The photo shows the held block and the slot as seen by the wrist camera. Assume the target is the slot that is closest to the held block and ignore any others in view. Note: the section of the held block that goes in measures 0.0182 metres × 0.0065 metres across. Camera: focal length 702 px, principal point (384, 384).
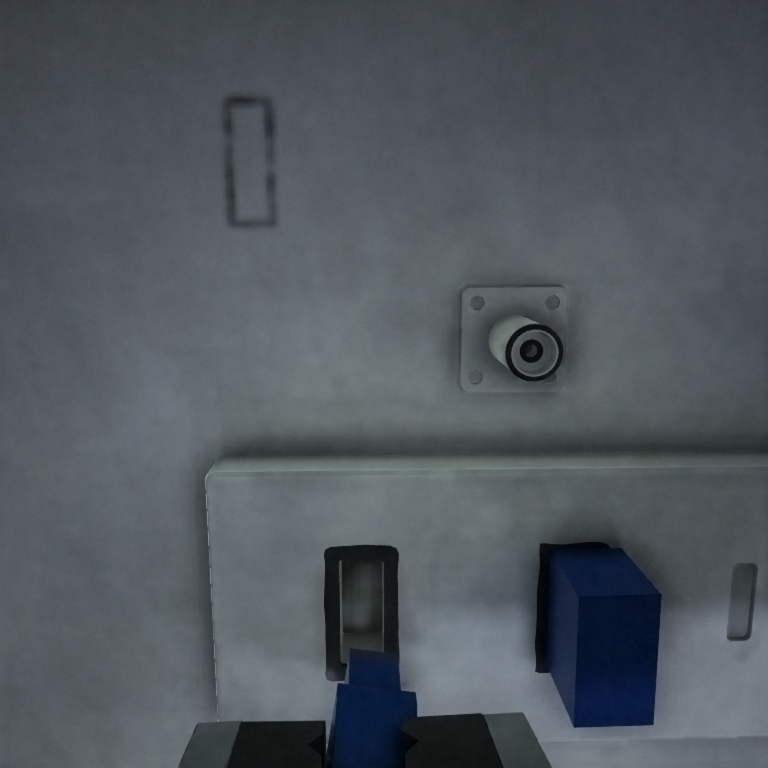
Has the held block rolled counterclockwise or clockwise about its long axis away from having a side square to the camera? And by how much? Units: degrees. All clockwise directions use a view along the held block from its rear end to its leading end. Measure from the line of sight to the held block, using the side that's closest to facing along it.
8.6 deg clockwise
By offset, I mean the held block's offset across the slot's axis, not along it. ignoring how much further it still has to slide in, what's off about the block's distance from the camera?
it's too far
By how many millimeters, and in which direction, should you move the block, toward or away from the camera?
1.8 mm toward the camera
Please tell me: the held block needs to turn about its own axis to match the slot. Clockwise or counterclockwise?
counterclockwise
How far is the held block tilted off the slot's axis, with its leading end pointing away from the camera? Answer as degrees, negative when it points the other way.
-1.5
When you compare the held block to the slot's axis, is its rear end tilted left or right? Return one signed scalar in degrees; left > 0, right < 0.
-0.4
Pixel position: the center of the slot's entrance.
(361, 613)
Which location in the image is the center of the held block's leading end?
(363, 710)
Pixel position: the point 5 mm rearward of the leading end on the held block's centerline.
(363, 736)
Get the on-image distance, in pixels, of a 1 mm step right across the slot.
6.0
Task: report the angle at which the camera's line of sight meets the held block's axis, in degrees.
37.2
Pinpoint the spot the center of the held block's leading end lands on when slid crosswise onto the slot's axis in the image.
(360, 698)
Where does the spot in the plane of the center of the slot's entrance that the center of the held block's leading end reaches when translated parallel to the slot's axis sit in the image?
(364, 623)
